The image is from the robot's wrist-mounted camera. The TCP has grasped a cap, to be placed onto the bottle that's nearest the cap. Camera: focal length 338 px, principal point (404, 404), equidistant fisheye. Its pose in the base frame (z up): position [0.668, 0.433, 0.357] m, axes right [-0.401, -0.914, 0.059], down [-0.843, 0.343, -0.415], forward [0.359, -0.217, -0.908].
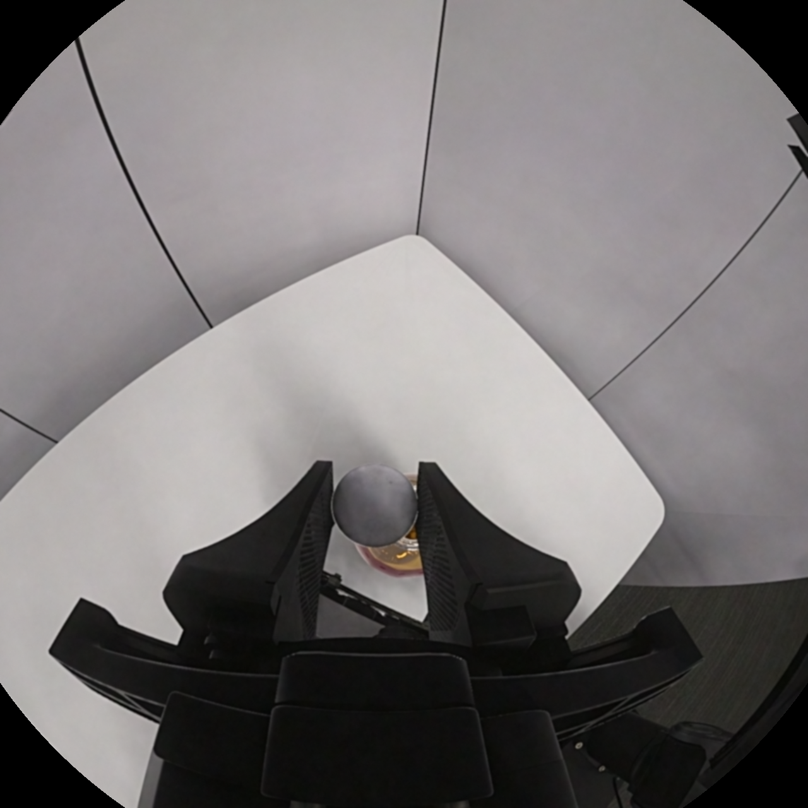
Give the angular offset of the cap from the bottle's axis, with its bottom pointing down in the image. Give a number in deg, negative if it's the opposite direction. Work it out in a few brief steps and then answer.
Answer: Bottom at (375, 508)
10 mm back along its center line: (374, 505)
If it were straight, that would be at (374, 505)
The difference has a component of 0.1 px down in the image
At about 2.79 px/mm, that's 0.1 / 2.79 = 0.0 mm
Its top leans asin(0.0 / 10) = 0° that way
Answer: 0
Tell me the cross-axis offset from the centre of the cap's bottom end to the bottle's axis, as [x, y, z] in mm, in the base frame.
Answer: [-7.1, -15.1, 0.0]
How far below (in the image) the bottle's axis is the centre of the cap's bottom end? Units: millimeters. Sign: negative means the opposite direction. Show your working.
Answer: Bottom at (375, 508), bottle at (416, 513)
Gap along the axis ≈ 13.8 mm
Pushed straight on, it lands at (376, 512)
Its miss has a component of 0.9 px up in the image
Scale that way ≈ 2.34 px/mm
Offset = 0.9 / 2.34 = 0.4 mm
Answer: -0.4
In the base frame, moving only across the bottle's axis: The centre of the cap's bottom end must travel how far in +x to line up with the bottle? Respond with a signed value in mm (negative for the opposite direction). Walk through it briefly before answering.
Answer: Move right ≈ 16.7 mm, along [-0.40, -0.92, 0.00]
Move down in the image ≈ 0.4 mm, along [-0.92, 0.40, 0.00]
x: 16.7 × -0.4 + 0.4 × -0.92 = -7.0 mm
Answer: -7.0
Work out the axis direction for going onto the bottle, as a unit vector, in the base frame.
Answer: [0.00, 0.00, -1.00]
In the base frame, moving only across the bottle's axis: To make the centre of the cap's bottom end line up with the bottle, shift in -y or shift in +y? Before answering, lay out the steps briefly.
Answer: Move right ≈ 16.7 mm, along [-0.40, -0.92, 0.00]
Move down in the image ≈ 0.4 mm, along [-0.92, 0.40, 0.00]
y: 16.7 × -0.92 + 0.4 × 0.4 = -15.2 mm
Answer: -y
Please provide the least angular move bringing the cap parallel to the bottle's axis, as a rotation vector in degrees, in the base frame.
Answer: [0, 0, 0]
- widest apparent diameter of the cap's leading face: 79 px
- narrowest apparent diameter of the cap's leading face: 77 px
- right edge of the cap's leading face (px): (415, 508)
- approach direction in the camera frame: [-0.06, 0.42, 0.91]
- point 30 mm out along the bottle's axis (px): (424, 504)
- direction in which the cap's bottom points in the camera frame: [-0.05, 0.41, 0.91]
